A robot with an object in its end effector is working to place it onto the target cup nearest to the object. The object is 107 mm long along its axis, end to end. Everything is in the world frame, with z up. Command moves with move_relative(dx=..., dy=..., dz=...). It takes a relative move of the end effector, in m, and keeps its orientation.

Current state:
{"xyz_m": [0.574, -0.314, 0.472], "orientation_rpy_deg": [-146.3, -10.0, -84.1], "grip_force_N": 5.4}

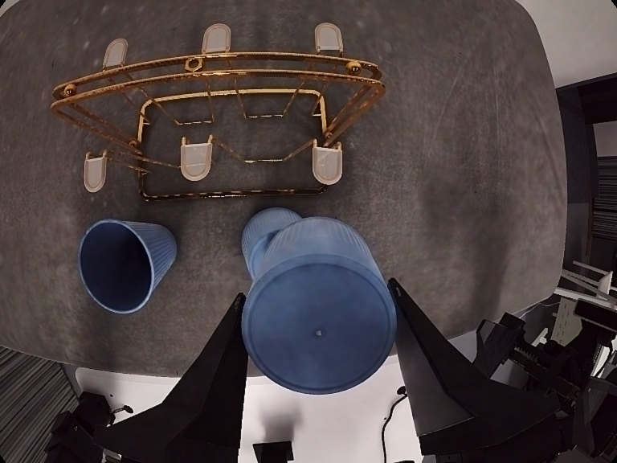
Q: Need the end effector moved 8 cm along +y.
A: move_relative(dx=0.000, dy=0.080, dz=0.000)
